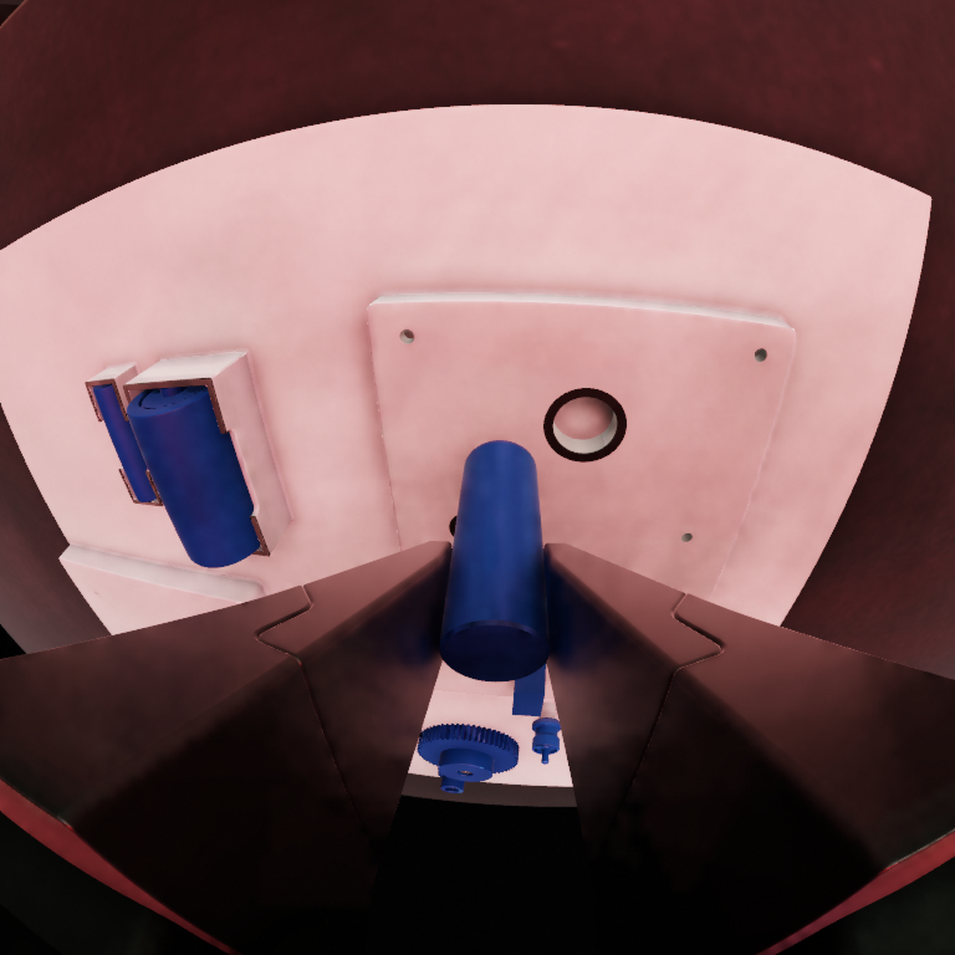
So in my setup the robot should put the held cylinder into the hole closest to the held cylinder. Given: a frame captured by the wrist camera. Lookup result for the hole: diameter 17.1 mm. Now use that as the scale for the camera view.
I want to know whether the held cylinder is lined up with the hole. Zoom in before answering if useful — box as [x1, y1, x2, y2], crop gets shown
[320, 260, 700, 640]
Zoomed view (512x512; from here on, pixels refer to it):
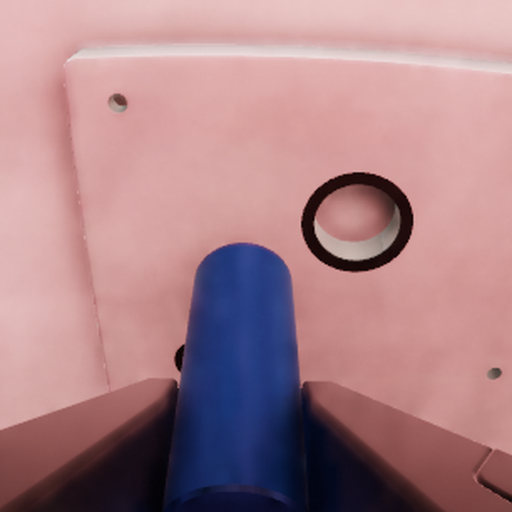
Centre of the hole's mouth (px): [357, 224]
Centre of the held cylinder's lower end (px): [243, 283]
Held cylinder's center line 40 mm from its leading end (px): [237, 471]
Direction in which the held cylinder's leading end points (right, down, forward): [0.05, -0.57, 0.82]
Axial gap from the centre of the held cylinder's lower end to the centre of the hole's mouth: 21.6 mm
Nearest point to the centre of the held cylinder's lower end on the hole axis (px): [367, 286]
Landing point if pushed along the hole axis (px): [251, 222]

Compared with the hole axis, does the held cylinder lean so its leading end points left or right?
Left

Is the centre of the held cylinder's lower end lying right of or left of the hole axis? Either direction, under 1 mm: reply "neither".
Left

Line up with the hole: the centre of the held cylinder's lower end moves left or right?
Right
